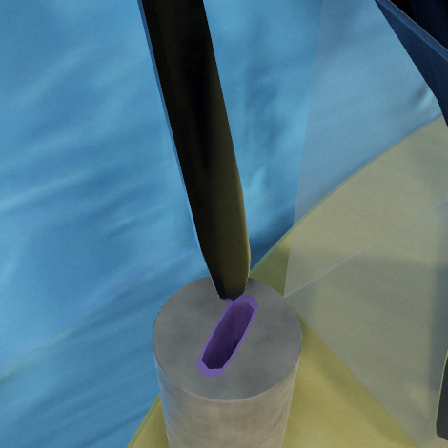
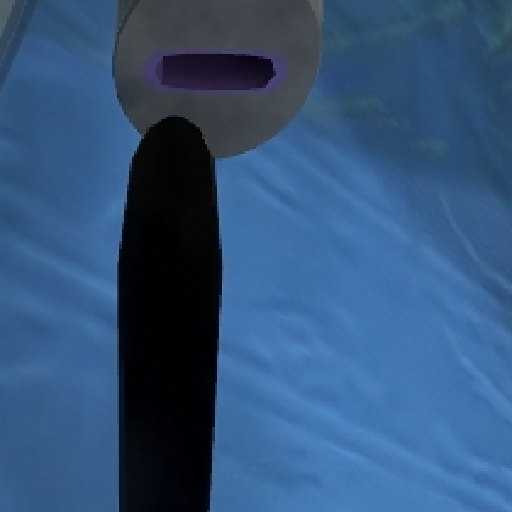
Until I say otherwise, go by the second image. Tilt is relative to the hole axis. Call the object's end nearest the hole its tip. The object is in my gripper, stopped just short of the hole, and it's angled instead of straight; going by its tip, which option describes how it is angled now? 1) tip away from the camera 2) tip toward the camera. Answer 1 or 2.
2
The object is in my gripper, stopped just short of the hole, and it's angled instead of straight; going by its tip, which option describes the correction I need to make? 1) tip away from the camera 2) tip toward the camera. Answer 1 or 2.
1
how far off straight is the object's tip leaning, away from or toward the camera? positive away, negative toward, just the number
-8.5°
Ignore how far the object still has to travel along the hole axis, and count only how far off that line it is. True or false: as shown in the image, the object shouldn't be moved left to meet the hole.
True
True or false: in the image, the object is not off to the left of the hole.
False
